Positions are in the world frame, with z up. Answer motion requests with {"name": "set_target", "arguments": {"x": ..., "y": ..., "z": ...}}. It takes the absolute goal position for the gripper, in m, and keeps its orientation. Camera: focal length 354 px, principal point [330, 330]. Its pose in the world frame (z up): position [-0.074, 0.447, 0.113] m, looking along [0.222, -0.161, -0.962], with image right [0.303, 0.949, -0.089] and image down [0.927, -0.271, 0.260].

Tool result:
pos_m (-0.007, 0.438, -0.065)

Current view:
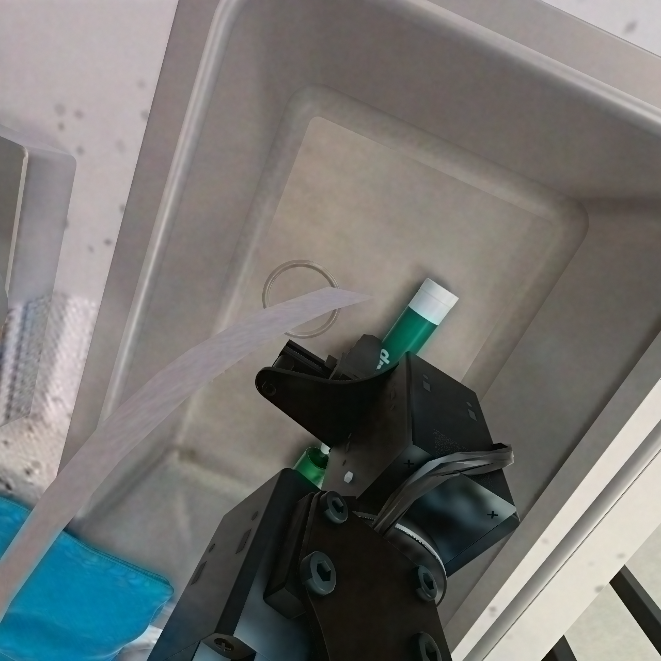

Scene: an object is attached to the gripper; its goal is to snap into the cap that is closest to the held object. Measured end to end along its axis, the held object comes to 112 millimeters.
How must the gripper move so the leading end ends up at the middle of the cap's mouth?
{"name": "set_target", "arguments": {"x": -0.007, "y": 0.437, "z": -0.063}}

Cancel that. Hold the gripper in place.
{"name": "set_target", "arguments": {"x": -0.007, "y": 0.438, "z": -0.065}}
